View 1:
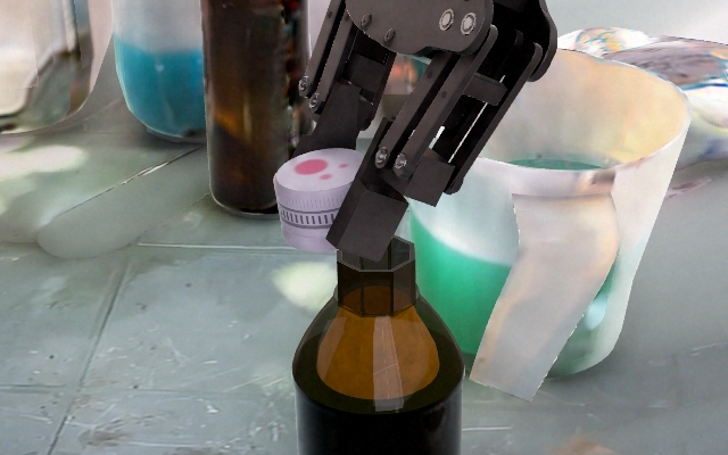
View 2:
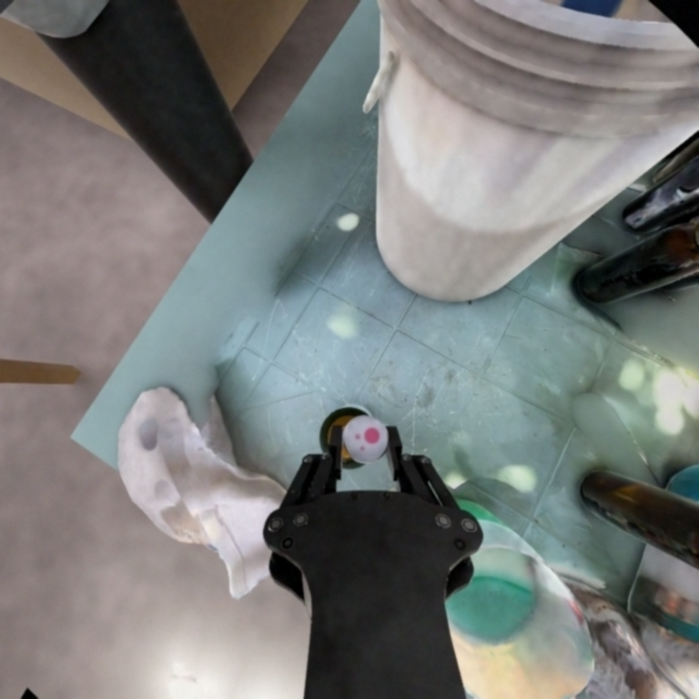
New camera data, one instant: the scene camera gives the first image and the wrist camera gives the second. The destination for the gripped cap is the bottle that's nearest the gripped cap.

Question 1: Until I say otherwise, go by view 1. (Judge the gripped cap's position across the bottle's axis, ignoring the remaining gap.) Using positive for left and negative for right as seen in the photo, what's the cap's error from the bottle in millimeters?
+12.0 mm
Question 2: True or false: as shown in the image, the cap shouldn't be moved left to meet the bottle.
True
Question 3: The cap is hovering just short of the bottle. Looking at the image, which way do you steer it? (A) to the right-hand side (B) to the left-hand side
A
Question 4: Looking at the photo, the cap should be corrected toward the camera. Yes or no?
Yes
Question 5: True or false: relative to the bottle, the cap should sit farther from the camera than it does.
False
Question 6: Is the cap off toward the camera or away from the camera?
away from the camera
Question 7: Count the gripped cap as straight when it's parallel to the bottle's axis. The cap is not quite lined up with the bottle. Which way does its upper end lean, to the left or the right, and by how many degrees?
To the left, 7.5°
